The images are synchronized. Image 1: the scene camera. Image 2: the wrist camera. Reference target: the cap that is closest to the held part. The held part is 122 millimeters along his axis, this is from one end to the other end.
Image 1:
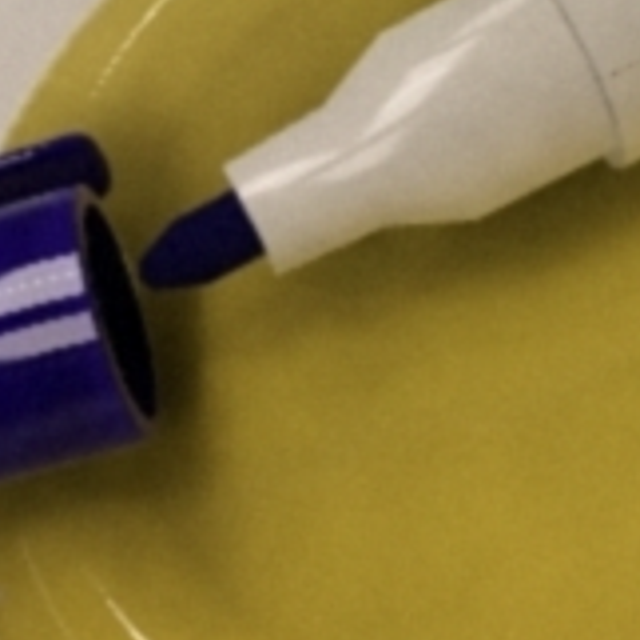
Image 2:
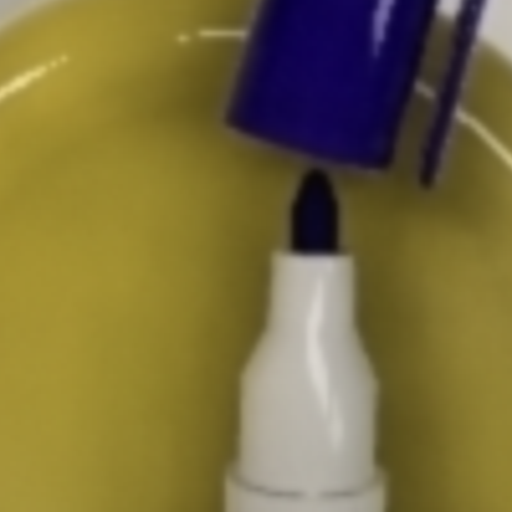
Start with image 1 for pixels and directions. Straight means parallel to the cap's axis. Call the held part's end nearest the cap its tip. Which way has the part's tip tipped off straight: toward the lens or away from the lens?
Toward the lens, by 9°.
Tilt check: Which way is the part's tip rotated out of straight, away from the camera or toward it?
The tip is rotated 9° toward the camera.
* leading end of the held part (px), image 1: (138, 280)
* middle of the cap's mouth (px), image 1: (120, 311)
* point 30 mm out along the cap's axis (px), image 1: (614, 169)
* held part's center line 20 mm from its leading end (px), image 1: (435, 122)
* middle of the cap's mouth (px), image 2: (304, 147)
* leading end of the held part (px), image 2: (316, 168)
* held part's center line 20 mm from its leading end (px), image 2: (309, 385)
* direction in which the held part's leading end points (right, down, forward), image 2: [0.03, -0.98, -0.21]
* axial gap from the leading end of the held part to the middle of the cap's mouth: 1.4 mm
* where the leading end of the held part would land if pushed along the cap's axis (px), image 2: (321, 153)
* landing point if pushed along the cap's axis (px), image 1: (115, 286)
